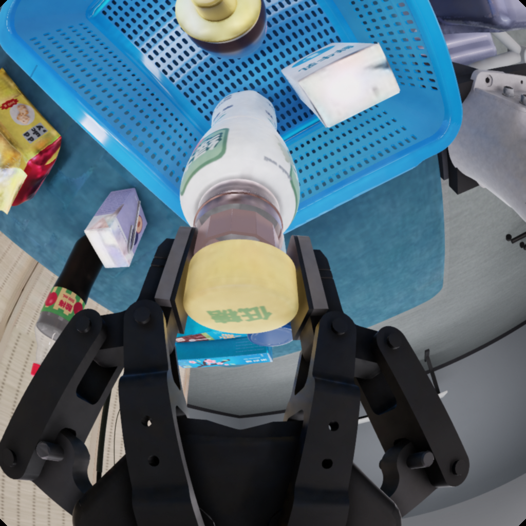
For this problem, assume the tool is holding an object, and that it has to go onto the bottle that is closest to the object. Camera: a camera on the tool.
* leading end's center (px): (242, 274)
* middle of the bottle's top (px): (236, 264)
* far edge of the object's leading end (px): (241, 299)
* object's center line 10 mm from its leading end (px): (241, 297)
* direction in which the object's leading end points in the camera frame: [-0.01, -0.80, 0.59]
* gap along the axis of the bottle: 5 mm
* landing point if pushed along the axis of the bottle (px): (242, 265)
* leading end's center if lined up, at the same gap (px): (236, 273)
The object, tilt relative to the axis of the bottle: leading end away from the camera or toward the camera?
toward
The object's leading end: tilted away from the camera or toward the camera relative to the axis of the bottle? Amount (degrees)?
toward, 6 deg
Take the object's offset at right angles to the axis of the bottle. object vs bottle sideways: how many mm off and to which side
2 mm, right
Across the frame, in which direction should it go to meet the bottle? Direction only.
left
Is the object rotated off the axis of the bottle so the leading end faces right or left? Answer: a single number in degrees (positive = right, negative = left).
1
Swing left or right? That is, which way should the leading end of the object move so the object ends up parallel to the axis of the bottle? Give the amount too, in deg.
left, 1 deg
